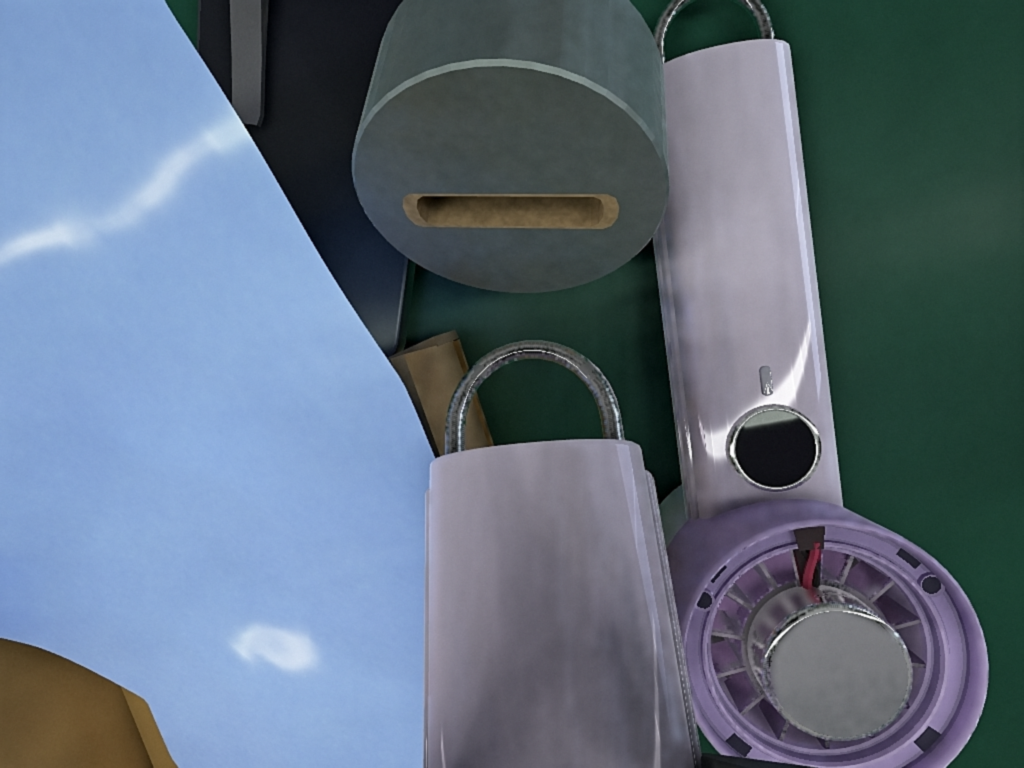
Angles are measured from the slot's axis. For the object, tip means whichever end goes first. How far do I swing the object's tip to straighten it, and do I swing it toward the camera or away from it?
1.9°, toward the camera

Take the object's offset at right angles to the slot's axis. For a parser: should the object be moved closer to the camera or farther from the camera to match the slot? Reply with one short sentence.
It should be moved closer to the camera.

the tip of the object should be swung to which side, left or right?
right

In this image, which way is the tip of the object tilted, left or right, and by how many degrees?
Left, 8.3 degrees

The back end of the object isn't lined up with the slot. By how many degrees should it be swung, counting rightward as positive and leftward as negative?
-8.3°

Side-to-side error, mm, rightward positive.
5.2 mm
